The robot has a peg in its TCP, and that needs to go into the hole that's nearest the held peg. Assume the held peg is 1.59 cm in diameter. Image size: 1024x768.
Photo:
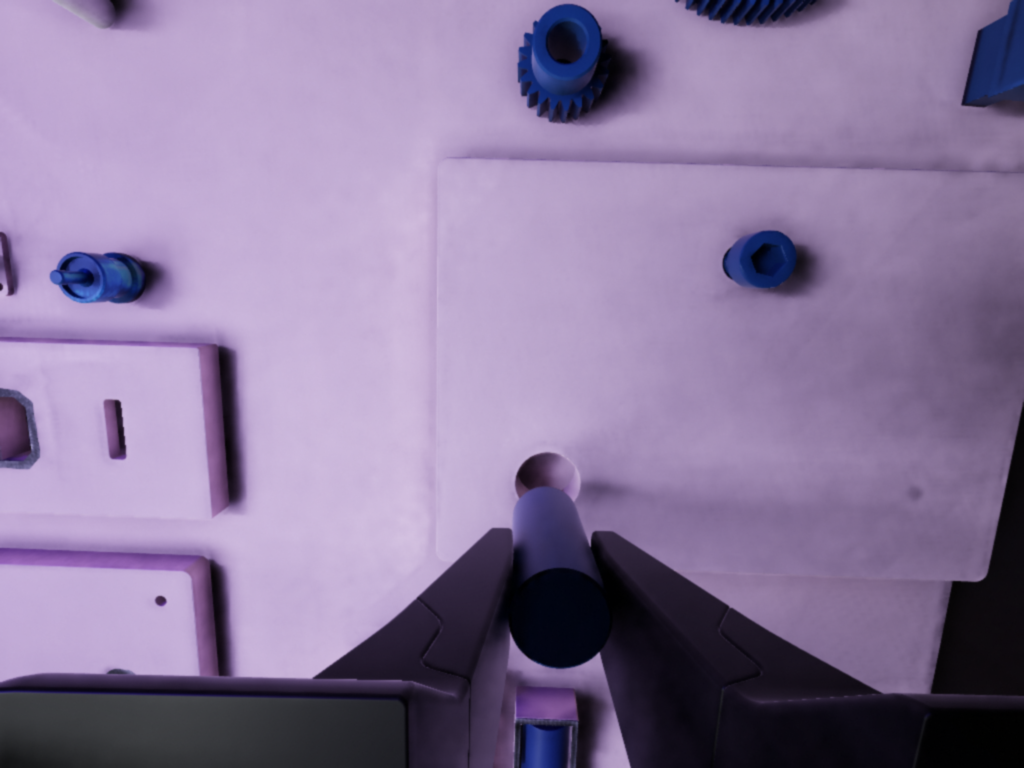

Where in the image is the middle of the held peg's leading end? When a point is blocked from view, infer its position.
x=545, y=517
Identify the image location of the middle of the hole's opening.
x=547, y=483
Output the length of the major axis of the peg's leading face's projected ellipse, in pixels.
65
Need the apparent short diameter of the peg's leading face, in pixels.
64
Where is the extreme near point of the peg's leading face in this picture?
x=541, y=485
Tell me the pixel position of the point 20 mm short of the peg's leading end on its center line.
x=549, y=548
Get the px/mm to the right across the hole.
3.7
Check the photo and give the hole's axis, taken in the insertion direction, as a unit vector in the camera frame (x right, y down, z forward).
[0.02, -0.18, 0.98]
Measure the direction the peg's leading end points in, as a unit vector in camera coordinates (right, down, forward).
[0.01, -0.07, 1.00]
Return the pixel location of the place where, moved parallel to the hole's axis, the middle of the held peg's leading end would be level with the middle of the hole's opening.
x=543, y=495
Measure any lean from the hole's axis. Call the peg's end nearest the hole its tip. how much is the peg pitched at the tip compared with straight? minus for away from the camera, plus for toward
-6.7°
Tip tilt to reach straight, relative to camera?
6.7° toward the camera.
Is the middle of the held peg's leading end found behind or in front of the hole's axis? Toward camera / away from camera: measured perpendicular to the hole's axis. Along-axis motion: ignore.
behind
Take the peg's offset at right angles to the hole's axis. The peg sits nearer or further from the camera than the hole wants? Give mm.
Further, 3.2 mm.
